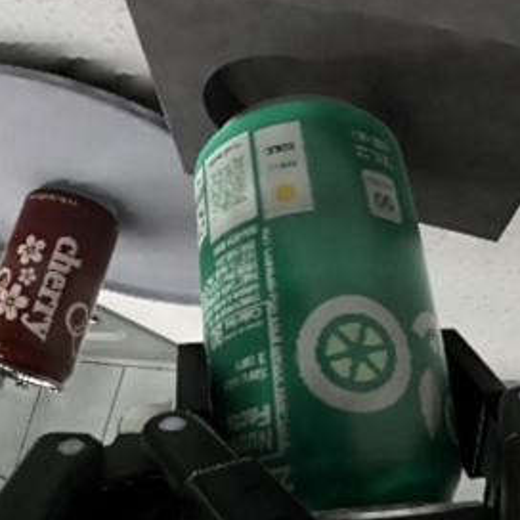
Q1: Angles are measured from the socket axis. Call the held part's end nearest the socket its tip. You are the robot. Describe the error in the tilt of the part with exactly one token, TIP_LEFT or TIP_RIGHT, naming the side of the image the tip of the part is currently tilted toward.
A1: TIP_LEFT

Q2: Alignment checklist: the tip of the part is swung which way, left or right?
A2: left

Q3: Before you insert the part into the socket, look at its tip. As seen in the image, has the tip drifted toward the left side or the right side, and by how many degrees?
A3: The left side, 18 degrees

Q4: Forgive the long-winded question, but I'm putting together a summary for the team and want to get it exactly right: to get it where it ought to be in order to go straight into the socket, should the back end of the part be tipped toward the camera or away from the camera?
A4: Away
